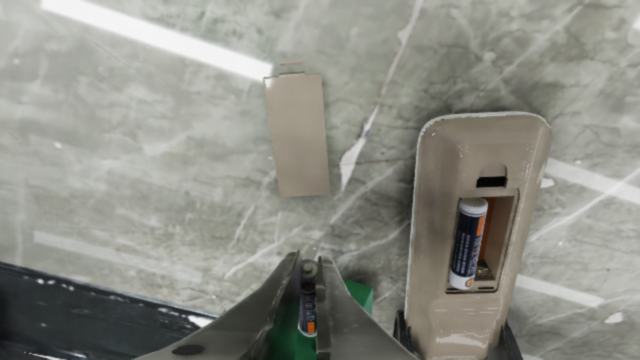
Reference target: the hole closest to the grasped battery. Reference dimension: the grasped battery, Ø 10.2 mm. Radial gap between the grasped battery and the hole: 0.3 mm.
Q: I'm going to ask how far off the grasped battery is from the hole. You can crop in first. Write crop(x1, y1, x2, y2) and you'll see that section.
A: crop(240, 240, 360, 360)
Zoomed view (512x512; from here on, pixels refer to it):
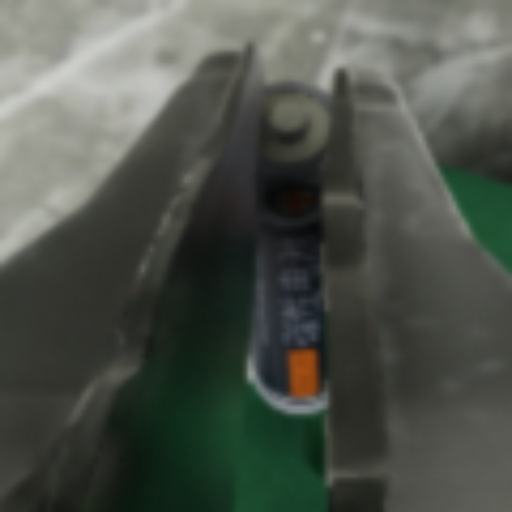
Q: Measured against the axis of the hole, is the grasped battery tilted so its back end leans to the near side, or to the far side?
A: Near side
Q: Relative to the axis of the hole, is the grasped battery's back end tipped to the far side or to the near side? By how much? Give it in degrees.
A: Near side, 12 degrees
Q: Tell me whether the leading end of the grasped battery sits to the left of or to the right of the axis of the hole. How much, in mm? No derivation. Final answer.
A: Left, 5 mm
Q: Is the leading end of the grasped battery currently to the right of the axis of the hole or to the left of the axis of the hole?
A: Left
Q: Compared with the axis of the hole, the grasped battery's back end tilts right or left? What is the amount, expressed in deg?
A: Right, 1 degree
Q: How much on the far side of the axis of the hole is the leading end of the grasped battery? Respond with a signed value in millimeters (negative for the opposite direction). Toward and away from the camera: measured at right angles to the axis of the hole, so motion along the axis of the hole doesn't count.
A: 7
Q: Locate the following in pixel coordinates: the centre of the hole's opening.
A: (355, 438)
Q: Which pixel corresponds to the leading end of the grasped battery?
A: (301, 369)
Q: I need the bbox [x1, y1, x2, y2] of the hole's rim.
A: [301, 393, 409, 487]
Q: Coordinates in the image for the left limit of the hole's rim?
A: (301, 443)
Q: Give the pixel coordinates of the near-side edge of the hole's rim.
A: (359, 486)
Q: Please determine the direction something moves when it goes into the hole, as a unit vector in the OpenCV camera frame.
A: [0.05, 0.87, 0.48]
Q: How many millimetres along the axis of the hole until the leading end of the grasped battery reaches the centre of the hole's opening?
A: 2 mm
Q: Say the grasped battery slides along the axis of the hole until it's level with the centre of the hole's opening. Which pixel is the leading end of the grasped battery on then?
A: (302, 382)
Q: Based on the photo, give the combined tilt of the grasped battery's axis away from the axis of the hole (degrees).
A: 12 degrees
